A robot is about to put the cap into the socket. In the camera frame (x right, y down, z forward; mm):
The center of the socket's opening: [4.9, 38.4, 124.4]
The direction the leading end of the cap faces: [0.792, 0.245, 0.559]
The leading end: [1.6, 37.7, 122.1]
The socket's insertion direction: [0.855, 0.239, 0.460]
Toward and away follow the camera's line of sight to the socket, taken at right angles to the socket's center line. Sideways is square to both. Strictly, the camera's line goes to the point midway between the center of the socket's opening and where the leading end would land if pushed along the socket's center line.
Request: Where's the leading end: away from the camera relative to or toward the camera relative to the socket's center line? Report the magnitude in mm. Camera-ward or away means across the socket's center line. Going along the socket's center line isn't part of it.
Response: Toward, 0.4 mm

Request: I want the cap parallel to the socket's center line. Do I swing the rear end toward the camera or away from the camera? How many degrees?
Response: Away, 7 degrees

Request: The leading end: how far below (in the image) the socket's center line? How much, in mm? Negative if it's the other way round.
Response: 0.4

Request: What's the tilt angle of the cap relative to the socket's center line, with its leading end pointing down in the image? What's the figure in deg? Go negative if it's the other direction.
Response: -1
